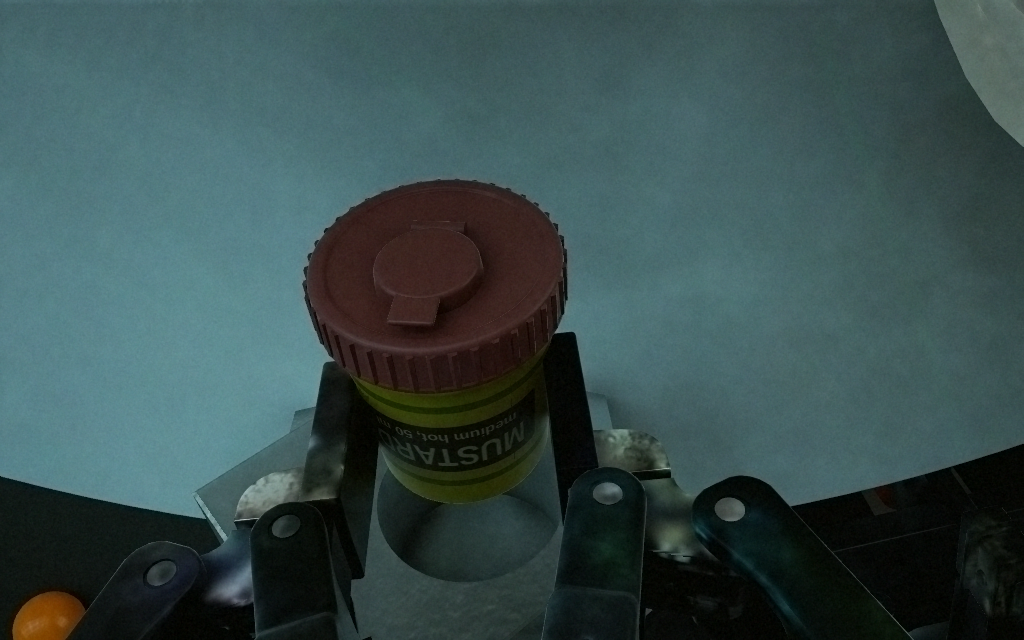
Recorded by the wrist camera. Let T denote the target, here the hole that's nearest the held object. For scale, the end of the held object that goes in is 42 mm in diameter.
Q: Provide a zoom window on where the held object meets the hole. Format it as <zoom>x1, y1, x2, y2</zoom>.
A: <zoom>200, 140, 700, 640</zoom>
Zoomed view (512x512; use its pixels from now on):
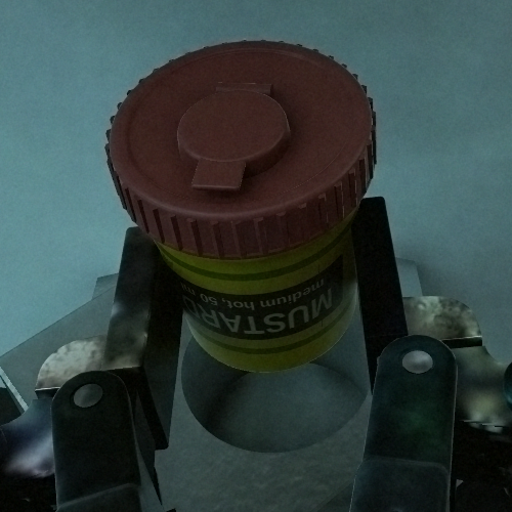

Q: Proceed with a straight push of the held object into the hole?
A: Yes. It's lined up and straight, so push it straight in.
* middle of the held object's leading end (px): x=271, y=301
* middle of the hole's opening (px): x=277, y=363
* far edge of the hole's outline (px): x=265, y=288
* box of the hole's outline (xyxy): [181, 287, 373, 452]
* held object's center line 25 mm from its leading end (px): x=258, y=227
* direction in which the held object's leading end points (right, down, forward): [0.07, 0.69, 0.72]
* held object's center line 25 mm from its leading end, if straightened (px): x=260, y=227
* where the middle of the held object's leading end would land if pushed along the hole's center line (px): x=280, y=360
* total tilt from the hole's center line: 0.7°
